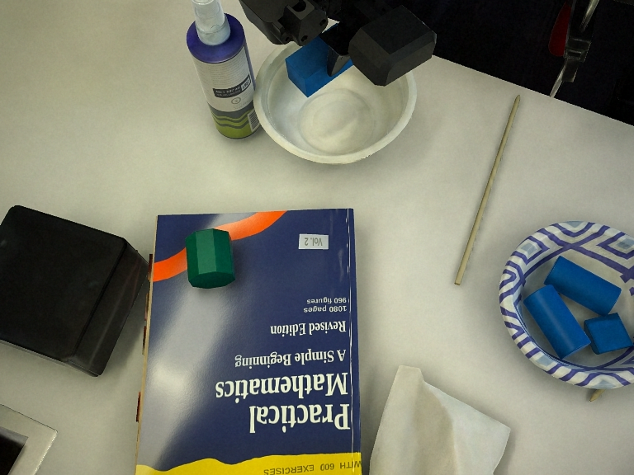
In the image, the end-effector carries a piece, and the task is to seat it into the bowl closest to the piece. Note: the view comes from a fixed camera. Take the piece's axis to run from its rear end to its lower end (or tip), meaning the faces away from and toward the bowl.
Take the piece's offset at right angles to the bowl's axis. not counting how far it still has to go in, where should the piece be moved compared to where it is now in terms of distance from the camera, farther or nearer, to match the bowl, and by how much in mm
nearer, 7 mm

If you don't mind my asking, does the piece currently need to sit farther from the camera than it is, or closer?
closer

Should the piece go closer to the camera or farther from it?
Closer

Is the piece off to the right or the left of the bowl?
It's off to the left.
